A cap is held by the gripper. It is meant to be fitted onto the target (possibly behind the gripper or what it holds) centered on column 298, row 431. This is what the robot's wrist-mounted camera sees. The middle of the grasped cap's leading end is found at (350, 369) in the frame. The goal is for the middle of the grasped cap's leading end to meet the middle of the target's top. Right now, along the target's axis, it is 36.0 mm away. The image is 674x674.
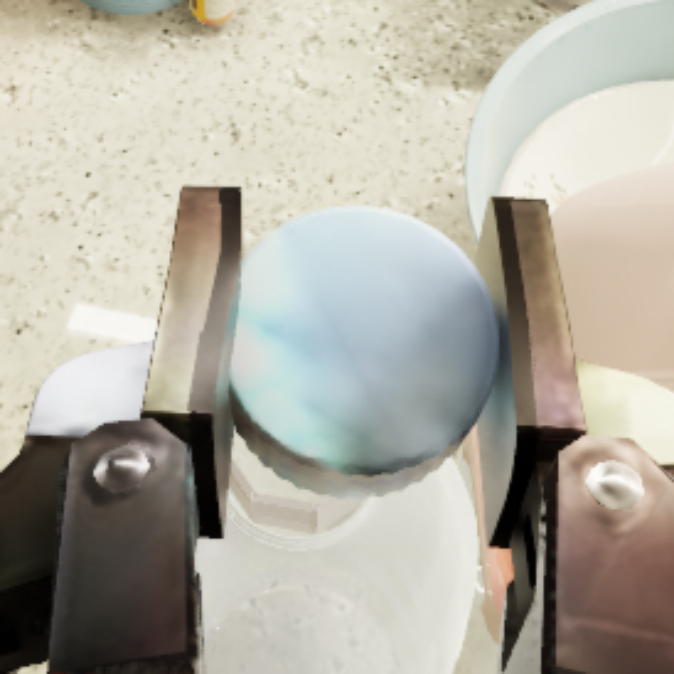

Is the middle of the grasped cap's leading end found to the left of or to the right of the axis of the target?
Right

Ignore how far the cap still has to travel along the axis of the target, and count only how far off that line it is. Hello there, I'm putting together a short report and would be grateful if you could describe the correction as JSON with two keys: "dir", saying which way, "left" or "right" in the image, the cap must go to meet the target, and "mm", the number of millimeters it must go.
{"dir": "left", "mm": 7}

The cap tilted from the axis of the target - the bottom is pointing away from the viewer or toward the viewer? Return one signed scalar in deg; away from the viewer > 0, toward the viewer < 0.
+9

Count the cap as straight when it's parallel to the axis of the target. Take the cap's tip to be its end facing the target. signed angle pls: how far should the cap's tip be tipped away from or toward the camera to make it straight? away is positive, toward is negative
-9°

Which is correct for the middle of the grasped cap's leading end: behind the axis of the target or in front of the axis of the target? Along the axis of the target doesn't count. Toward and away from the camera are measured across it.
In front

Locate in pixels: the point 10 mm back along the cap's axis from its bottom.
(355, 344)

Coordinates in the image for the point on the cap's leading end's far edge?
(356, 250)

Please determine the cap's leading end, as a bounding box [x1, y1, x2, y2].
[221, 250, 481, 499]

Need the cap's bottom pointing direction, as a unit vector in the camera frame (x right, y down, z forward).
[-0.01, 0.35, 0.94]

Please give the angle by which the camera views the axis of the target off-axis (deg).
23

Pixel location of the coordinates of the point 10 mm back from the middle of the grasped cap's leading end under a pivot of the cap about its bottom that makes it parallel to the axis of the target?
(355, 331)

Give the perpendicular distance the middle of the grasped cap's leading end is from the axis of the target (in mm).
9
